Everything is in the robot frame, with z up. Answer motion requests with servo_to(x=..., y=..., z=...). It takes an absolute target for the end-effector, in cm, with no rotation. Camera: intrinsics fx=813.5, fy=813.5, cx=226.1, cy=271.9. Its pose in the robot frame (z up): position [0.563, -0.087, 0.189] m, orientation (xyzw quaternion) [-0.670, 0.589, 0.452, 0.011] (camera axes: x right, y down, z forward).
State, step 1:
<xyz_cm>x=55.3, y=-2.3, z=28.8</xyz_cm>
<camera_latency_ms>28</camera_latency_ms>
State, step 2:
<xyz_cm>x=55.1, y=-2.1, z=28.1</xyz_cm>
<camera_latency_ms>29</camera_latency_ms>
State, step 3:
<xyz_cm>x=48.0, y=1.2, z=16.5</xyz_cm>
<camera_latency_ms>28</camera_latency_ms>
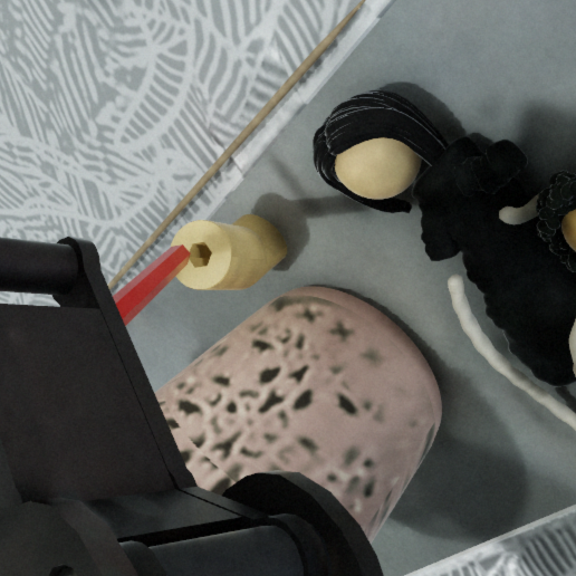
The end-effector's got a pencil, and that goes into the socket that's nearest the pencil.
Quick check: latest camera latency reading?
28 ms
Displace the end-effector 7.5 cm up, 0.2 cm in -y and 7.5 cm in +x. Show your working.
Now at x=48.0, y=1.2, z=16.5
Move by x=7.5, y=-0.2, z=7.5
x: 48.0 + 7.5 = 55.5
y: 1.2 - 0.2 = 1.0
z: 16.5 + 7.5 = 24.0
So: servo_to(x=55.5, y=1.0, z=24.0)
